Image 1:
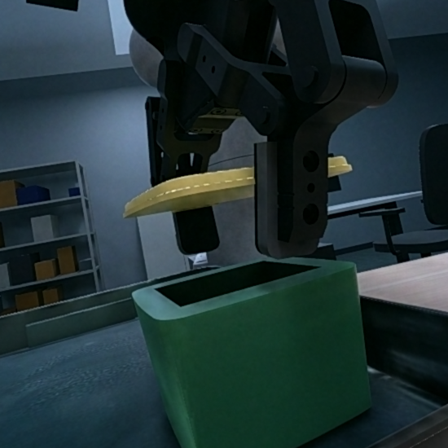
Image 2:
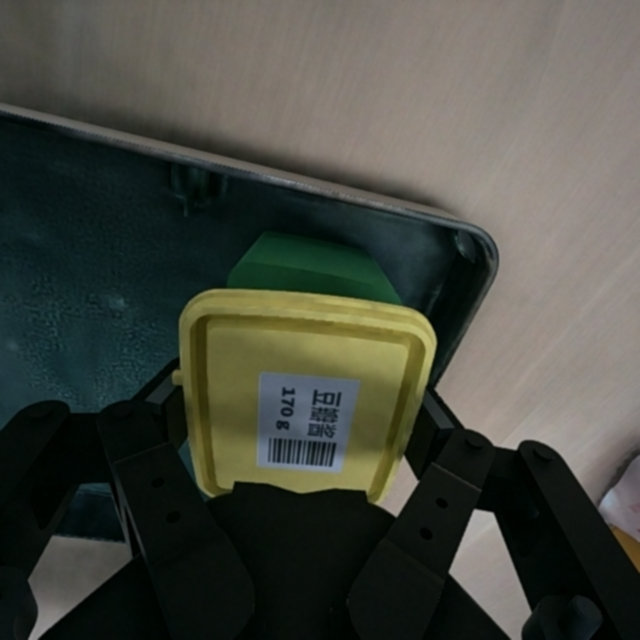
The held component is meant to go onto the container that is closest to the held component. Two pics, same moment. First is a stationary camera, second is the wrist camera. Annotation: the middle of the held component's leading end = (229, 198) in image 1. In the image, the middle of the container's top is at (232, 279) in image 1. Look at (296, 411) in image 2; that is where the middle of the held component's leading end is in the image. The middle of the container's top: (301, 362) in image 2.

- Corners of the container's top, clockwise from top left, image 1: (127, 290), (273, 255), (373, 263), (151, 327)
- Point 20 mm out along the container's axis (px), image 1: (223, 233)
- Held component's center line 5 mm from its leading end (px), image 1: (226, 188)
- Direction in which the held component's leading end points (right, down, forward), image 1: [0.19, 0.98, -0.08]
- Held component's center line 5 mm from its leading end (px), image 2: (295, 423)
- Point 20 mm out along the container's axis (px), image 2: (299, 395)
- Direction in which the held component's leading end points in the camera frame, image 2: [0.01, -0.52, 0.85]
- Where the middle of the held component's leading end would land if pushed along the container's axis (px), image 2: (300, 349)
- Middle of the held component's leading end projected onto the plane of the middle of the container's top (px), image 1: (244, 275)
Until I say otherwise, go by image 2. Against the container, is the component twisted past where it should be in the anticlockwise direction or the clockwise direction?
anticlockwise
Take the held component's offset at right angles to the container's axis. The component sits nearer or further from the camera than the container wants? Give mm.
Nearer, 7 mm.
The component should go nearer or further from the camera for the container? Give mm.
Further, 7 mm.
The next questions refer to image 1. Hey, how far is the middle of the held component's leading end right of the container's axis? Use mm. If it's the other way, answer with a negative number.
5
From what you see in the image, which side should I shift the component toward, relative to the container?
The left
